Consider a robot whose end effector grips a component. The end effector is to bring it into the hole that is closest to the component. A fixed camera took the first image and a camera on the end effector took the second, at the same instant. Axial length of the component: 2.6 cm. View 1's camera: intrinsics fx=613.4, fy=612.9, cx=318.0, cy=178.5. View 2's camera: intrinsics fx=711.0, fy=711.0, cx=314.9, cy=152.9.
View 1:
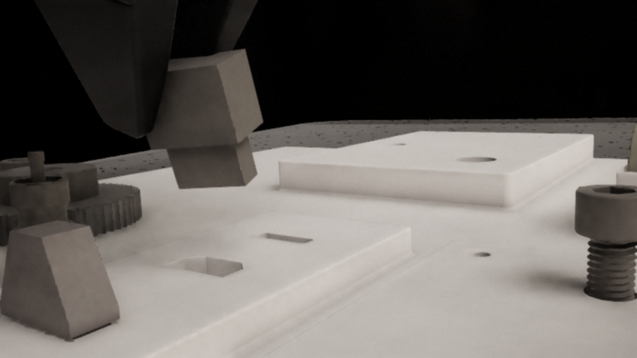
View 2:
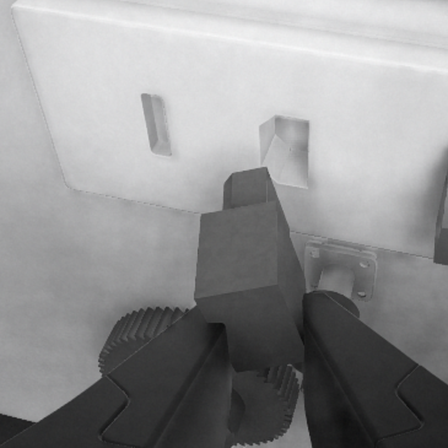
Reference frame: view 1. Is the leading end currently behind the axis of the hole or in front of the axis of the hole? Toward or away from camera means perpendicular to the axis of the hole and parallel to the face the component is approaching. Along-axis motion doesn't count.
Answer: in front
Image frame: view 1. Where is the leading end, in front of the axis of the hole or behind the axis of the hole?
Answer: in front
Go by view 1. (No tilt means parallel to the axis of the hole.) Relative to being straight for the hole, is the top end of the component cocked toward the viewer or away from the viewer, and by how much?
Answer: Toward the viewer, 11.5°
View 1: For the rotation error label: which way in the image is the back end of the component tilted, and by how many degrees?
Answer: Left, 11.7°
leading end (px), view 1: (220, 179)
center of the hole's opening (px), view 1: (206, 264)
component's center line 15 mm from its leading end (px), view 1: (201, 114)
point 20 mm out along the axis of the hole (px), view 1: (200, 178)
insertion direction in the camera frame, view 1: [0.04, 0.99, 0.16]
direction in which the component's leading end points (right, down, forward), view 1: [0.20, 0.90, 0.38]
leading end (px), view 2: (256, 203)
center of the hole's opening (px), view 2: (285, 153)
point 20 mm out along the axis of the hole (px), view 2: (257, 225)
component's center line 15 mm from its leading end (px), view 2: (256, 272)
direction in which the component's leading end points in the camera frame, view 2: [-0.06, -0.69, 0.72]
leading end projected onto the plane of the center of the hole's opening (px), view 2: (286, 129)
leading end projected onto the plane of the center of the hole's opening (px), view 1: (225, 268)
